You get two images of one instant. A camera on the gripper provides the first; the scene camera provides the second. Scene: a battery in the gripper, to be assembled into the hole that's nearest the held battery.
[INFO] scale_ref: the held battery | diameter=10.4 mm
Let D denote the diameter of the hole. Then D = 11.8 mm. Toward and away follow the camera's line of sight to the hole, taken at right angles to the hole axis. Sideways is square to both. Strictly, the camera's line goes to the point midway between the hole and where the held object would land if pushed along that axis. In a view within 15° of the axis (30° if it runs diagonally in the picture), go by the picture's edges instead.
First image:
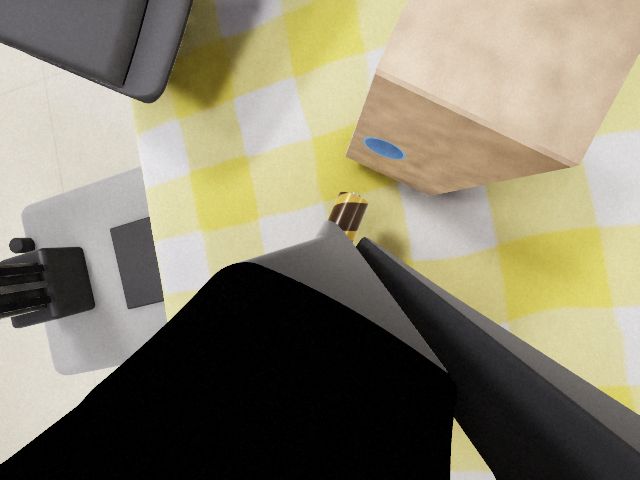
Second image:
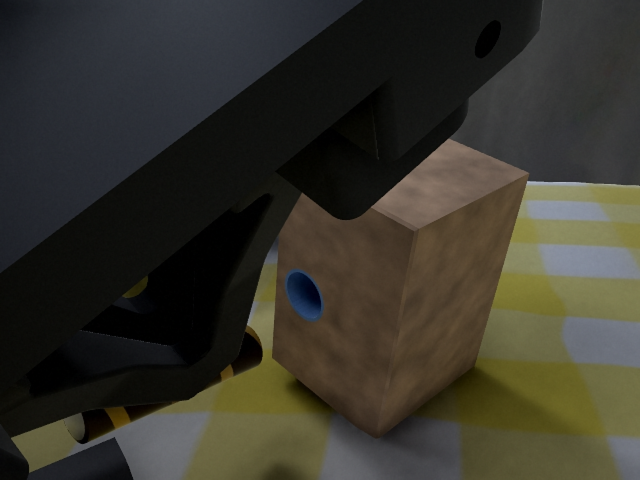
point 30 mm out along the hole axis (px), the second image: (199, 349)
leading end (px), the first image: (355, 194)
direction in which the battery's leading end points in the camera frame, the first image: [0.38, -0.92, 0.08]
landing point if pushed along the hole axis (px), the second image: (297, 319)
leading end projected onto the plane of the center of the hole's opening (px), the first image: (374, 153)
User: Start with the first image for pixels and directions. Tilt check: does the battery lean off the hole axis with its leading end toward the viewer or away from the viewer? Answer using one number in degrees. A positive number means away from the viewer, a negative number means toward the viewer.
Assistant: 9.4
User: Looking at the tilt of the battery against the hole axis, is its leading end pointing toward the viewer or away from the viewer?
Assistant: away
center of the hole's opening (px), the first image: (383, 148)
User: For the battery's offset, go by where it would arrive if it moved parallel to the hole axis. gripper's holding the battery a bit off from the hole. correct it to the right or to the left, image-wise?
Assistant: to the right
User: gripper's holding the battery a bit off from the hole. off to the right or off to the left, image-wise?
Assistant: to the left
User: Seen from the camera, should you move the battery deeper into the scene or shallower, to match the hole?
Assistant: Shallower
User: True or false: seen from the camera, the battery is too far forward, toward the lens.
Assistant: False
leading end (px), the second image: (252, 343)
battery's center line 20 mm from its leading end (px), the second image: (181, 373)
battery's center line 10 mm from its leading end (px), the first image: (343, 222)
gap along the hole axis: 14.3 mm
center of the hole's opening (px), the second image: (303, 295)
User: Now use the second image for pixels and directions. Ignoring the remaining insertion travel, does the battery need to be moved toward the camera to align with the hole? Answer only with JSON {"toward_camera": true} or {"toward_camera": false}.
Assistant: {"toward_camera": true}
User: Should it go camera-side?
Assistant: Yes.
